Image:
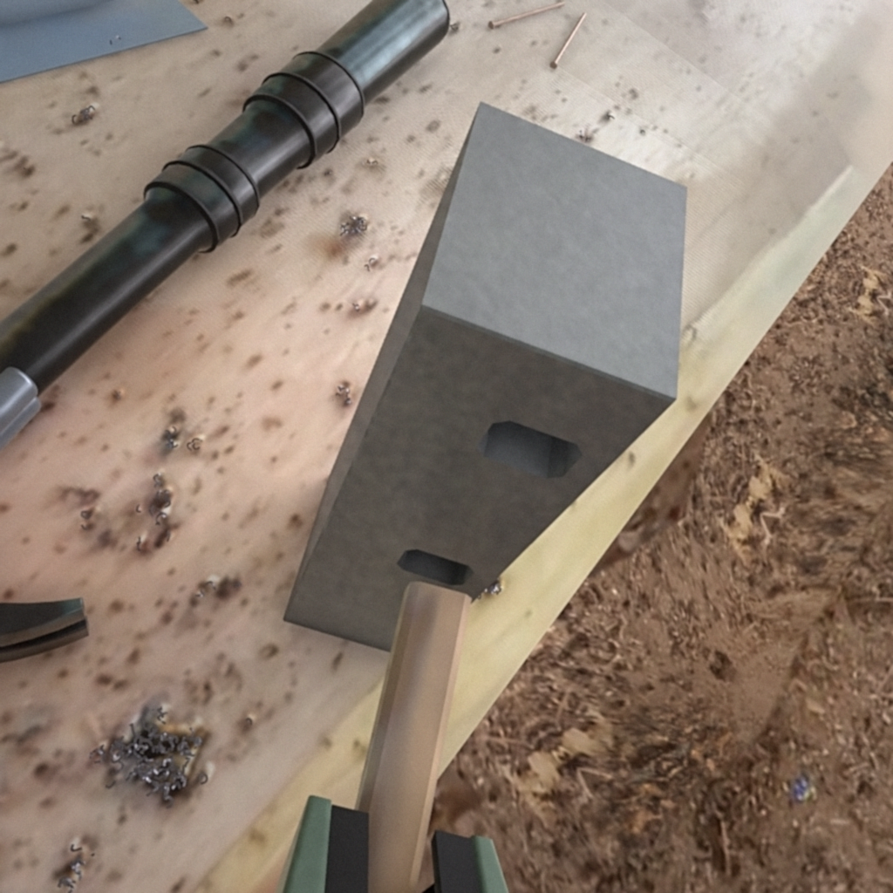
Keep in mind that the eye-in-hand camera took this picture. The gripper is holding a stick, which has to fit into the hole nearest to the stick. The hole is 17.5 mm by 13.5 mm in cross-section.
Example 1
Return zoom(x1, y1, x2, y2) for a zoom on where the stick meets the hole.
zoom(260, 540, 590, 870)
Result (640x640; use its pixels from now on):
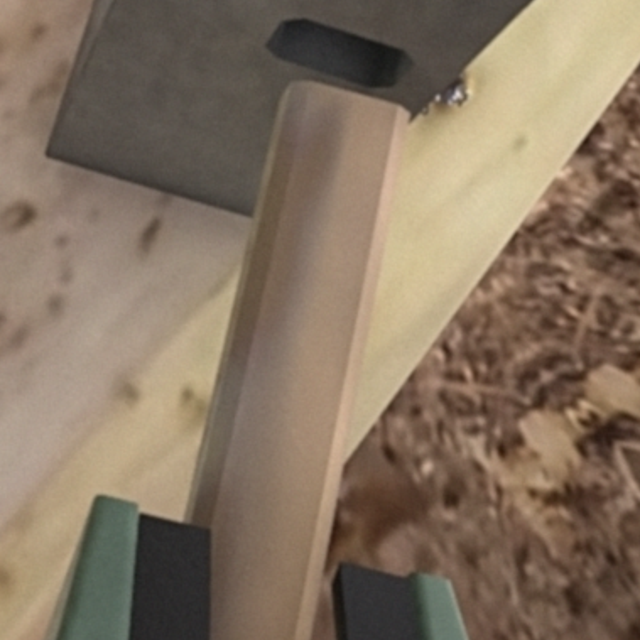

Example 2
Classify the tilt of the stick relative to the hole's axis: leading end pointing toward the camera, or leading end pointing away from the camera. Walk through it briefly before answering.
If it were straight, the stick would be seen about 67° from end-on
It's seen about 72° from end-on
Its tail end leans 72 - 67 = 5° away from the camera, so its leading end points toward the camera
Answer: Toward

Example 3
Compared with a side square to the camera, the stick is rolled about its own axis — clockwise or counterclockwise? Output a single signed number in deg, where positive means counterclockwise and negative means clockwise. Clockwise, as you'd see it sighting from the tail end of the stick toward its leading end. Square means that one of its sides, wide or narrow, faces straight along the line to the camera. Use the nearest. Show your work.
Across its leading end, its midline runs from x=286, y=89 to x=403, y=120
Square to the camera, that would run from x=285, y=92 to x=404, y=118
So it's rolled about 9° clockwise
Answer: -9

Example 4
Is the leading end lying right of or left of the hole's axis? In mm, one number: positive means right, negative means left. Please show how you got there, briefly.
Leading end at x=344, y=105, hole at x=339, y=54
Gap along the axis ≈ 6.4 mm
Pushed straight in, it lands at x=355, y=58
Its miss has a component of 16.4 px right
Scale that way ≈ 8.01 px/mm
Offset = 16.4 / 8.01 = 2.0 mm
Answer: 2.0

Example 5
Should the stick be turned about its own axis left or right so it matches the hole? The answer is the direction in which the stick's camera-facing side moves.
Right

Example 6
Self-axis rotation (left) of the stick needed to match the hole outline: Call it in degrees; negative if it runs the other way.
-3

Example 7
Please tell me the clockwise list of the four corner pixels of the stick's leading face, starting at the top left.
x=294, y=76, x=414, y=109, x=392, y=132, x=277, y=101

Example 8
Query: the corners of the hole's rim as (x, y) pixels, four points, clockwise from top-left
x=287, y=12, x=422, y=55, x=387, y=93, x=259, y=52

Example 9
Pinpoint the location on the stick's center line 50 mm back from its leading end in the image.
x=252, y=543

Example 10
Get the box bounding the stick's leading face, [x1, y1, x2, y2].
[277, 76, 414, 132]

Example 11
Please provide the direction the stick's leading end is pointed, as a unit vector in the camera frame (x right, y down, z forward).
[0.20, -0.86, 0.47]

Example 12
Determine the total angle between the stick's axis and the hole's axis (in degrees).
5 degrees
